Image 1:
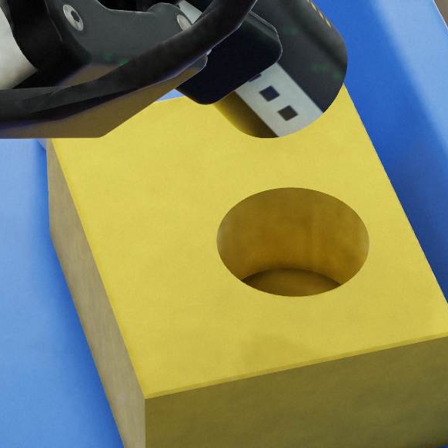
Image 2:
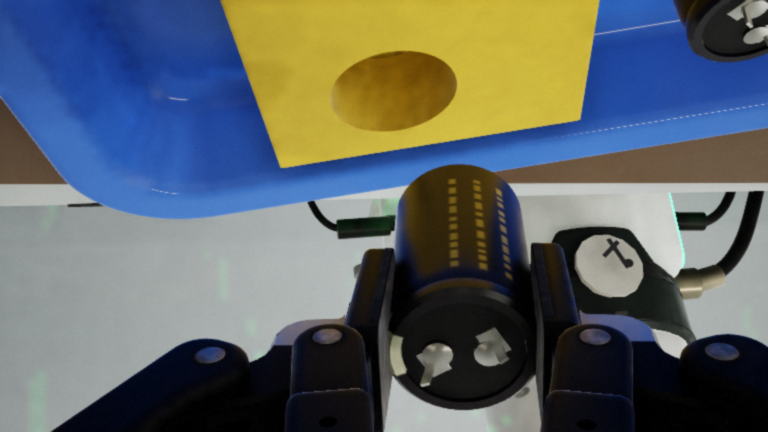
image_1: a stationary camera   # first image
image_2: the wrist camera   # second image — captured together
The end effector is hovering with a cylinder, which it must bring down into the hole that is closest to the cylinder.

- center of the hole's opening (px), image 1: [292, 241]
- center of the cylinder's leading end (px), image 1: [284, 77]
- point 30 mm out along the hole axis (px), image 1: [297, 144]
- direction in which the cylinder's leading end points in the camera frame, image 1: [0.47, 0.42, 0.78]
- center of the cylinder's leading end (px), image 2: [458, 218]
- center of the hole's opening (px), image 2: [393, 93]
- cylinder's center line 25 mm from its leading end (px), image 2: [460, 276]
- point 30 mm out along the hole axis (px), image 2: [409, 188]
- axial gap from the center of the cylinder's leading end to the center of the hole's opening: 0.040 m
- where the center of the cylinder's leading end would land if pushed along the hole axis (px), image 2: [432, 87]
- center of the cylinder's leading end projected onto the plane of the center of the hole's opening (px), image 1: [279, 209]
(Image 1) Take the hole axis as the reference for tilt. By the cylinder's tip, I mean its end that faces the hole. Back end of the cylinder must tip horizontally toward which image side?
Right
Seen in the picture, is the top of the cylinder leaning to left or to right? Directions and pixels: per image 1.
left
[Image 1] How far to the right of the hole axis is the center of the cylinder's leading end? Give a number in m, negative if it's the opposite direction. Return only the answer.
-0.003
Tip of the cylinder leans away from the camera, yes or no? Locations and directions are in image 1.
Yes
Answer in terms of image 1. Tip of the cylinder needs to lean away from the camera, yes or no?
No
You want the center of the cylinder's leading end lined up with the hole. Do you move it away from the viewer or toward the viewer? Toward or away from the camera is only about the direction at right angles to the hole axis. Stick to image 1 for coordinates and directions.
toward
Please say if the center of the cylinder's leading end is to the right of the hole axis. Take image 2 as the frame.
yes
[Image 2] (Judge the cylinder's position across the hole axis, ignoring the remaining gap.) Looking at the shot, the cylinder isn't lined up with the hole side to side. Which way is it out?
Right
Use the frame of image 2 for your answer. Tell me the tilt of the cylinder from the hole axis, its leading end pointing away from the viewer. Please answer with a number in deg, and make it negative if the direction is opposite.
31
